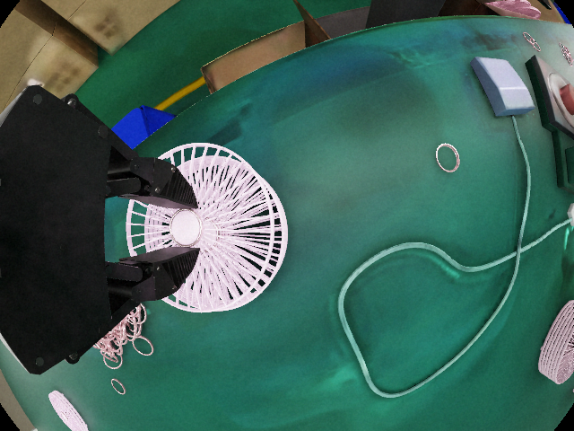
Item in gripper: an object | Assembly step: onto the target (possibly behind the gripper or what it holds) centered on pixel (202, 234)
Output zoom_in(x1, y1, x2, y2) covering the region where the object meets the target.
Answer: zoom_in(40, 120, 250, 330)
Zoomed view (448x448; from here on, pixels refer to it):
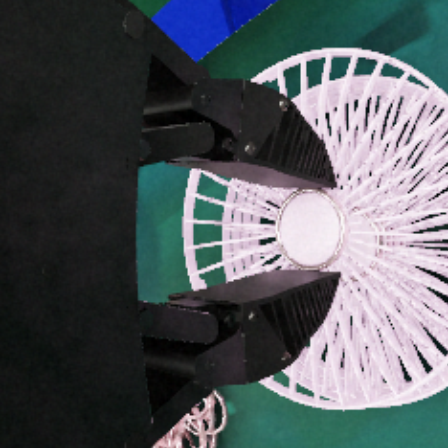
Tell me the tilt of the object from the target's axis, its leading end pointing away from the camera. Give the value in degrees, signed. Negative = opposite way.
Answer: 0.2
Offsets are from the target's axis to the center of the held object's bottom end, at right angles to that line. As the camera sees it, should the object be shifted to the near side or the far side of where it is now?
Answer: the near side
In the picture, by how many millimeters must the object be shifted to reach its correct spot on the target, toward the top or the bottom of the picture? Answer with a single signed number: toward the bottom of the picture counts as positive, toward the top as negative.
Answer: +6.5 mm
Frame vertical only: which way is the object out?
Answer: Toward the top
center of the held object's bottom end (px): (323, 229)
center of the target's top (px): (345, 244)
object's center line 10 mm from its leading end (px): (311, 229)
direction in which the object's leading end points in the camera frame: [0.10, 0.04, 0.99]
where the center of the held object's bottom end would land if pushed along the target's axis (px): (334, 228)
